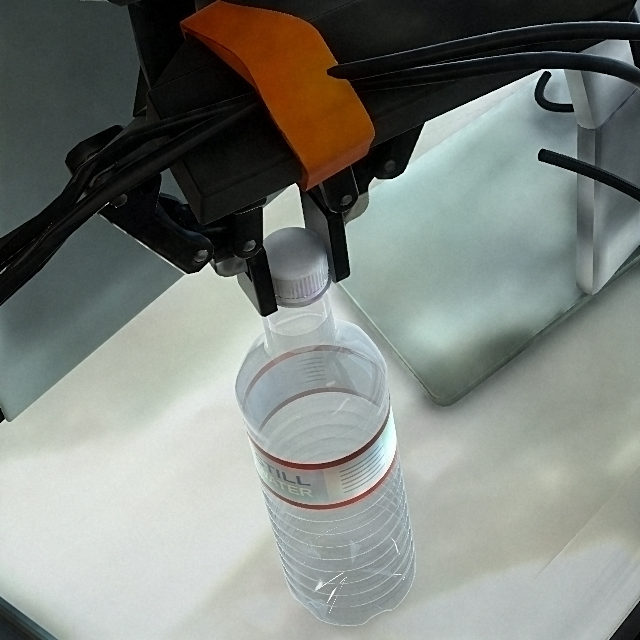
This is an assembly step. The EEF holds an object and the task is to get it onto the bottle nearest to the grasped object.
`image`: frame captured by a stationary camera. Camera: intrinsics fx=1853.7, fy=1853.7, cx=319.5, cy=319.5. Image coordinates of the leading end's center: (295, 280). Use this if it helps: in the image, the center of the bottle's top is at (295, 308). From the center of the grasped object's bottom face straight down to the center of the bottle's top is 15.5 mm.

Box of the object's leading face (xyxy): [259, 252, 332, 308]
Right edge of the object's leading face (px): (331, 273)
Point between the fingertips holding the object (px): (295, 281)
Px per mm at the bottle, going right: 2.6
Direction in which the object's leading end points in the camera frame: [0.10, 0.62, 0.78]
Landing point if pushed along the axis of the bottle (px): (301, 306)
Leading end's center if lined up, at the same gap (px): (289, 281)
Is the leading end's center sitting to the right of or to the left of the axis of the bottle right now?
Right
